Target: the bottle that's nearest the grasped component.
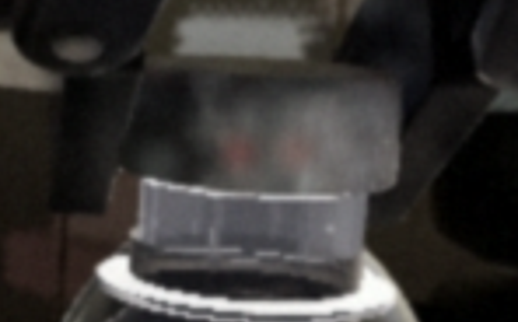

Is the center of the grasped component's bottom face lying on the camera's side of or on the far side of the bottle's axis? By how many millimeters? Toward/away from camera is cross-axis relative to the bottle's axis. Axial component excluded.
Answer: Can't tell exactly from this view: probably between 3.0 mm to the camera's side and 8.0 mm to the far side. I'd look again from closer, or from another side.
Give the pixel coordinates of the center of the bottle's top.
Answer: (250, 180)
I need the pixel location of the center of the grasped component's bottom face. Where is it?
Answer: (250, 172)
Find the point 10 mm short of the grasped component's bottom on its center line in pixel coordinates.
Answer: (259, 78)
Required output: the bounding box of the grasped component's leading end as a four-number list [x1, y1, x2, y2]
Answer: [111, 151, 395, 197]
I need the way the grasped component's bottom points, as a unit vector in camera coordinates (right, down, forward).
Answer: [-0.04, 0.97, 0.25]
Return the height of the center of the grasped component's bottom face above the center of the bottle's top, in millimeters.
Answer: 0.9
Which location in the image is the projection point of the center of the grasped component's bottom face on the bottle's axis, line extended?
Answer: (251, 172)
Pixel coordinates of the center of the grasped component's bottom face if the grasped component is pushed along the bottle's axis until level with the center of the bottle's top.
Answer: (249, 180)
